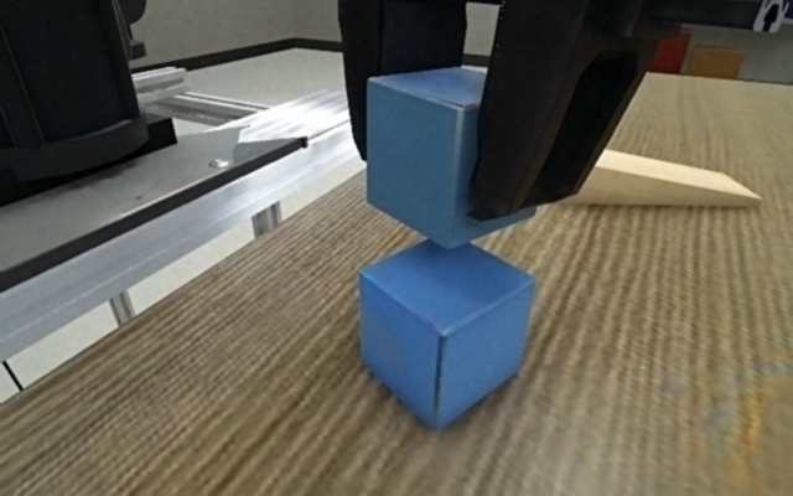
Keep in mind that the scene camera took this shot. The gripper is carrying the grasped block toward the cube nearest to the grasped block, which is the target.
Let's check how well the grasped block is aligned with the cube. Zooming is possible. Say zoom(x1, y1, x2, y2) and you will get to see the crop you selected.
zoom(200, 66, 630, 496)
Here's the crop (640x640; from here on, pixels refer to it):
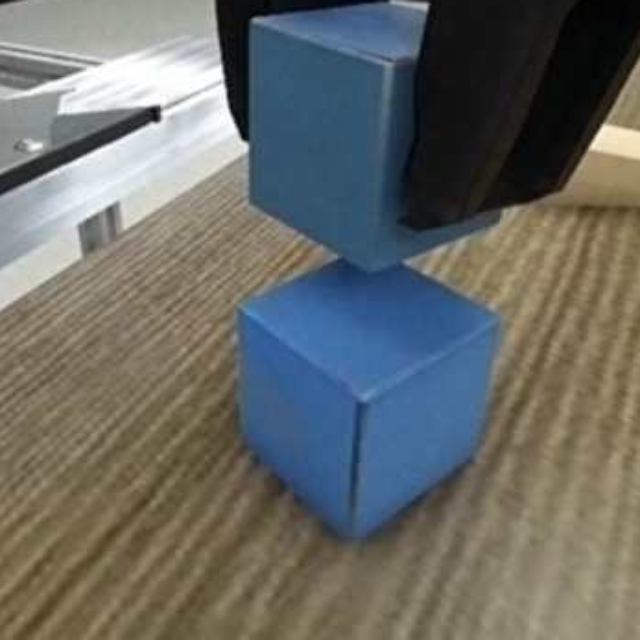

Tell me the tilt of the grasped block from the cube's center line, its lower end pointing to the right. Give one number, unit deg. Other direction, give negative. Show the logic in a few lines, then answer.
Lower end at [372, 213]
20 mm back along its center line: [384, 92]
If it were straight, that would be at [381, 92]
The difference has a component of 3.2 px to the right
At about 6.77 px/mm, that's 3.2 / 6.77 = 0.5 mm
Its back end leans asin(0.5 / 20) = 1° that way, so its lower end points to the left
So: -1

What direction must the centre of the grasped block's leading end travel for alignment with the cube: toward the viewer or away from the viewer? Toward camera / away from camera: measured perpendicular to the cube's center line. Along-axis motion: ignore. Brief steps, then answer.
Lower end at [372, 213], cube at [366, 308]
Gap along the axis ≈ 9.3 mm
Pushed straight on, it lands at [368, 262]
Its miss has a component of 45.7 px away from the viewer
Scale that way ≈ 3.28 px/mm
Offset = 45.7 / 3.28 = 13.9 mm
So: Toward

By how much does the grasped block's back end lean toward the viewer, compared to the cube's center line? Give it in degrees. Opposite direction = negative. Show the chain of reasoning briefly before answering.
If it were straight, the grasped block would be seen about 64° from end-on
It's seen about 65° from end-on
Its back end leans 65 - 64 = 1° away from the viewer, so its lower end points toward the viewer
So: -1

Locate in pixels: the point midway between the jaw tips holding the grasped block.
[371, 171]

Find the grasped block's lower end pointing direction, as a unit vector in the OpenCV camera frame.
[-0.04, 0.86, 0.50]

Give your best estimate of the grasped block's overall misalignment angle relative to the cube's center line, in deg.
2°
